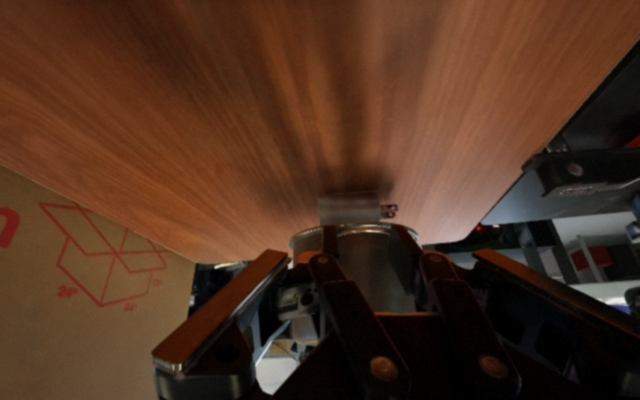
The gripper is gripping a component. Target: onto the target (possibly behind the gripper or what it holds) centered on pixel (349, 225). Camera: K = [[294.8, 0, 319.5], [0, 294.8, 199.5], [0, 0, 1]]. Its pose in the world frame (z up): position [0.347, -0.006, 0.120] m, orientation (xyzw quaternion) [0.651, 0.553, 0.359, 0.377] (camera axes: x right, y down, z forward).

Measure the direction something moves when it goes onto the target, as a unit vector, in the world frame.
[0.00, 0.00, -1.00]

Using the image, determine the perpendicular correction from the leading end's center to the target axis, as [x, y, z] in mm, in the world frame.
[6.1, -0.6, 0.0]

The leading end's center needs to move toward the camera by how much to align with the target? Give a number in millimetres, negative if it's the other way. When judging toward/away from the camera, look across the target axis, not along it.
-6.1

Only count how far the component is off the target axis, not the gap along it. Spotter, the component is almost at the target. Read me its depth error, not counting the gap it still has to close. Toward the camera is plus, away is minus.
+6.1 mm

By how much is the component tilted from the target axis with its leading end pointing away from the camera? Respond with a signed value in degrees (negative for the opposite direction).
-4.4

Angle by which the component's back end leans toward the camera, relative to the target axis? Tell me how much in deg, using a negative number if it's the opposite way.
-4.4

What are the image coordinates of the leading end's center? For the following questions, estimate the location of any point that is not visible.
[352, 241]

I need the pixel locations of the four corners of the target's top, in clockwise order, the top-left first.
[318, 220], [381, 215], [377, 230], [321, 234]

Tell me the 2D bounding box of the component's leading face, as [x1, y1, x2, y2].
[288, 220, 417, 255]

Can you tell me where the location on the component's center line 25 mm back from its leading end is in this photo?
[354, 274]

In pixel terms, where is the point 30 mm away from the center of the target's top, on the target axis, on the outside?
[353, 262]

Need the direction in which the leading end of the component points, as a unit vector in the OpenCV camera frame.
[-0.03, -0.92, 0.39]

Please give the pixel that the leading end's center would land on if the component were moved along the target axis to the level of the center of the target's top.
[350, 222]

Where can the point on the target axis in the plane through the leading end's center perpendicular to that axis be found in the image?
[351, 243]
